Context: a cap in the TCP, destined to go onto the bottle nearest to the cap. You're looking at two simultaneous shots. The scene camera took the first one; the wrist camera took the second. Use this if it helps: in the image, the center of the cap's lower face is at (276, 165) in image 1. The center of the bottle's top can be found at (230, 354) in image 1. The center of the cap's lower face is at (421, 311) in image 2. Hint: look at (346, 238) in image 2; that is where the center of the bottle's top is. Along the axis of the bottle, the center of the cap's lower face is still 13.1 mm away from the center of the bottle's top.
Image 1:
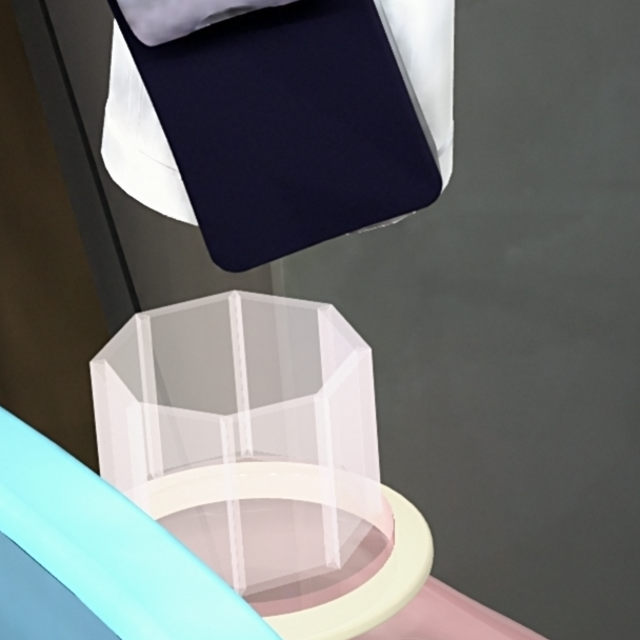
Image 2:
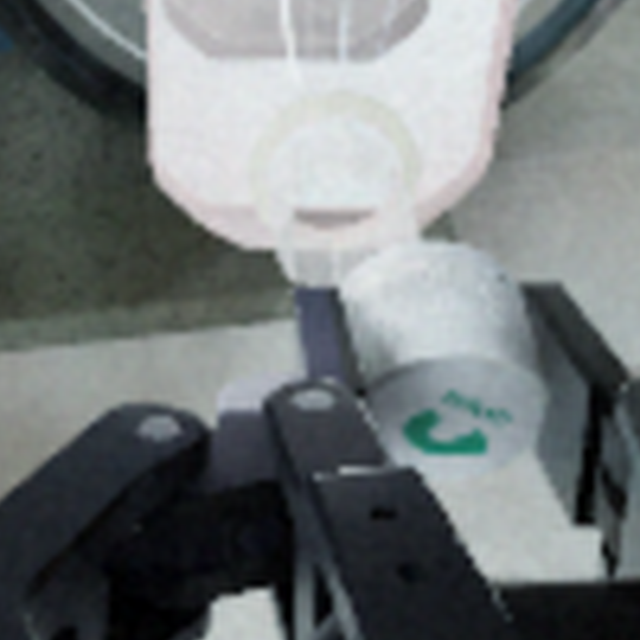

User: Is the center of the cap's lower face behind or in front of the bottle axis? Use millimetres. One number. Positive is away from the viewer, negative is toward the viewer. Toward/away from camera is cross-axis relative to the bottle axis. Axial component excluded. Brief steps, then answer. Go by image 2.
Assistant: Image 2: leading end at (421, 311), bottle at (346, 238)
Image 1: leading end at (276, 165), bottle at (230, 354)
Let g be the gap along the axis, d the offset away from image 2's camera, and s the offset to the right in image 2
s ≈ 9.8 mm
In image 2 it looks 13.6 mm out along the axis: 0.58 g + 0.82 d - 0.04 s = 13.6
In image 1 it looks 16.8 mm out along the axis: 0.88 g + 0.1 d + 0.46 s = 16.8
Solving: g = 13.1 mm, d = 7.8 mm
=> 7.8
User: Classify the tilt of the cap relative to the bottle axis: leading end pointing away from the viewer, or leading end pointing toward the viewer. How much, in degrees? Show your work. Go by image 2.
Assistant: Leading end at (421, 311)
20 mm back along its center line: (440, 407)
If it were straight, that would be at (441, 397)
The difference has a component of 10.6 px away from the viewer
At about 4.9 px/mm, that's 10.6 / 4.9 = 2.2 mm
Its tail end leans asin(2.2 / 20) = 6° that way, so its leading end points toward the viewer
=> Toward, 6°
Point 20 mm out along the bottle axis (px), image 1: (213, 156)
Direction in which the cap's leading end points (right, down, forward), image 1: [-0.04, 0.89, 0.45]
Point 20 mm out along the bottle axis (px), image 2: (357, 312)
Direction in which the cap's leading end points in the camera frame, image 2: [0.00, -0.67, 0.74]
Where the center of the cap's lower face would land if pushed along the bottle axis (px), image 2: (410, 264)
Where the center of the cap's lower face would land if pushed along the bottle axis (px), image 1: (286, 292)
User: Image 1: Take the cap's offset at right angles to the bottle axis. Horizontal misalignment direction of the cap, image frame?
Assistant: right
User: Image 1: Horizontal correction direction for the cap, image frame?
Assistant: left
